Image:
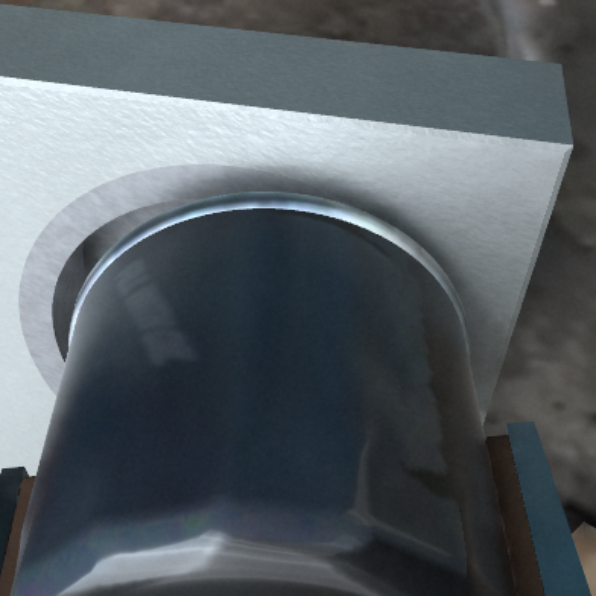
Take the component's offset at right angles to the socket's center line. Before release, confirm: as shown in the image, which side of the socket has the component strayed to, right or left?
Right
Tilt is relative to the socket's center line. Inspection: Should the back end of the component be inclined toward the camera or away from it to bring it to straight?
The back end should be inclined 3° away from the camera.
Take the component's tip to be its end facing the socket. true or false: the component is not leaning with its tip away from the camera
false
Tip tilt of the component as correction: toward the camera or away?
As correction, the tip should be tilted 3° toward the camera.
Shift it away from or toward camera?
Away
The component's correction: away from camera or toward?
Away from the camera.
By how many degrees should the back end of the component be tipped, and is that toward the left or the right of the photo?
7°, toward the left.
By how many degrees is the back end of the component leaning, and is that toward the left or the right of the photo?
7°, toward the right.
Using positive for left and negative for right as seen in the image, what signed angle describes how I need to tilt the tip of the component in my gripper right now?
-7°
